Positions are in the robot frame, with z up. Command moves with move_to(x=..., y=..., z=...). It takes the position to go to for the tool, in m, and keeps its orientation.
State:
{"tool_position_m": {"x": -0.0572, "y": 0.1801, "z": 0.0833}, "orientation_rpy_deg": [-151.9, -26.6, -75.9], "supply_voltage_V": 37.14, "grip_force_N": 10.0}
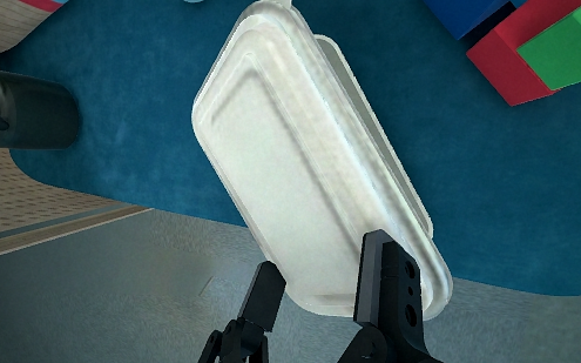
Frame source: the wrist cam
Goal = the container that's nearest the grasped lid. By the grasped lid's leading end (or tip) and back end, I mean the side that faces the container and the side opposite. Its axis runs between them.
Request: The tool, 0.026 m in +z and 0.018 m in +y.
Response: move_to(x=-0.0572, y=0.1981, z=0.1093)
